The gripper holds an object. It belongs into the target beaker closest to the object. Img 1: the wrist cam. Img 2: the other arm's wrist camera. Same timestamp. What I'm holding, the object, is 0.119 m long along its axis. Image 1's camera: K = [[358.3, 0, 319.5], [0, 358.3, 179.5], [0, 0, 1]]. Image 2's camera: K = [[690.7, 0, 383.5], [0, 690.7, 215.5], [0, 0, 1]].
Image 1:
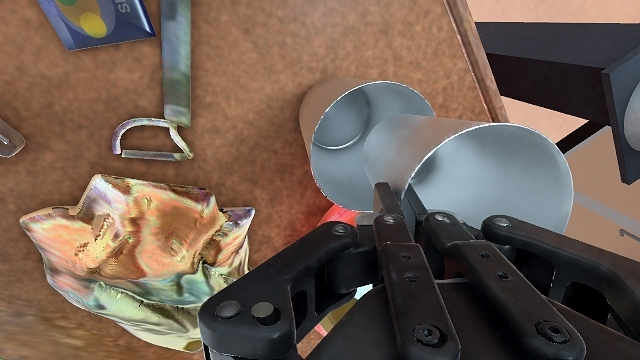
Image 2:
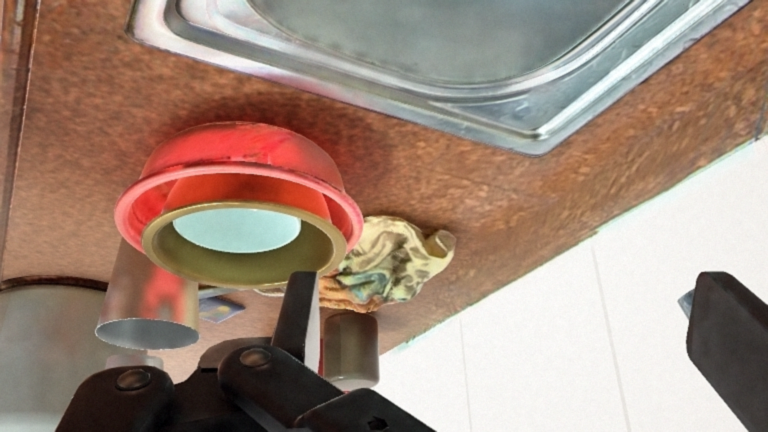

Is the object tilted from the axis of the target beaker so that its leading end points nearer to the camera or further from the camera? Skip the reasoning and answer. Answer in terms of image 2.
Nearer

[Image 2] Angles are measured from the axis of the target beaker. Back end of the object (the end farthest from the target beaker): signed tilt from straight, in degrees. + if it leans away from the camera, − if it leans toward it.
9.5°
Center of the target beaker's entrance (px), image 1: (376, 151)
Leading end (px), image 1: (399, 152)
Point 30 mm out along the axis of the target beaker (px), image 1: (391, 164)
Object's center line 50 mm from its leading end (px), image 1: (424, 171)
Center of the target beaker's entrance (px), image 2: (148, 335)
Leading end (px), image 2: (136, 357)
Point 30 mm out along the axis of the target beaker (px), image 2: (145, 361)
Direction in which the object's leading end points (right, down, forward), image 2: [0.00, -0.95, 0.32]
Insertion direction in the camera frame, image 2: [-0.04, -0.88, 0.47]
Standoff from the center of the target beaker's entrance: 25.6 mm
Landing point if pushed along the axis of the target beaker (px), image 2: (139, 334)
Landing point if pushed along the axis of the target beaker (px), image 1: (385, 142)

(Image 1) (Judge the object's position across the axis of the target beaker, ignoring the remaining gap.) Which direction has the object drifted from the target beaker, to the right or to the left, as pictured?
It has drifted to the right.
